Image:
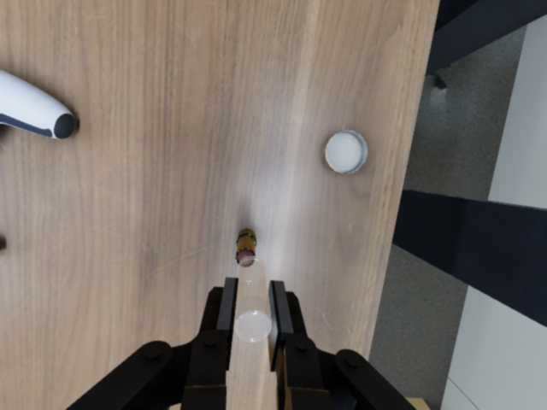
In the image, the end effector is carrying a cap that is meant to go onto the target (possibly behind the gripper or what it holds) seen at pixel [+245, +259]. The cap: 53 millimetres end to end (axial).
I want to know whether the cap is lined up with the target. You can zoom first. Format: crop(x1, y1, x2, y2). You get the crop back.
crop(190, 230, 290, 330)
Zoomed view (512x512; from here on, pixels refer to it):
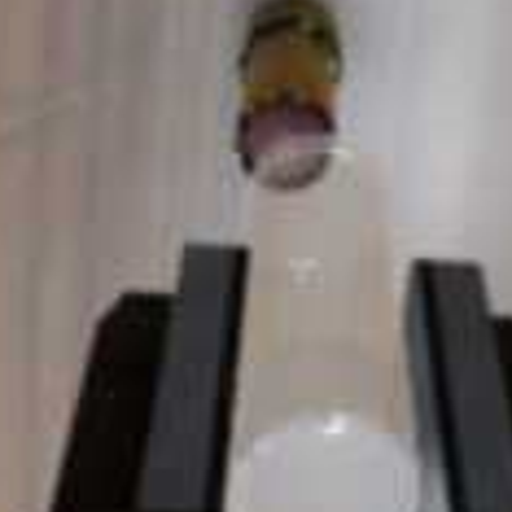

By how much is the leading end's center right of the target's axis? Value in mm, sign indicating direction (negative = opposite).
4.4

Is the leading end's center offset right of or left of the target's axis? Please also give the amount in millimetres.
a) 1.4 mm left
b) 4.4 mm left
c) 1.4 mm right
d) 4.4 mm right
d

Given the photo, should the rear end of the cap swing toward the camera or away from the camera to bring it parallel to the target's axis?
Toward

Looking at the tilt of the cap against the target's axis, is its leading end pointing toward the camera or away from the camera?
Toward

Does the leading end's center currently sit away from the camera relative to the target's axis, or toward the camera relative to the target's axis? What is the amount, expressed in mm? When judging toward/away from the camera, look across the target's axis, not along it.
2.9 mm toward
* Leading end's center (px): (316, 201)
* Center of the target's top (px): (284, 150)
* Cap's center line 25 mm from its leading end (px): (319, 318)
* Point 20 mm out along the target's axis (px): (281, 202)
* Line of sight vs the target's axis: 19 degrees
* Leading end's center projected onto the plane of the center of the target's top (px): (316, 131)
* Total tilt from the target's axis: 8 degrees
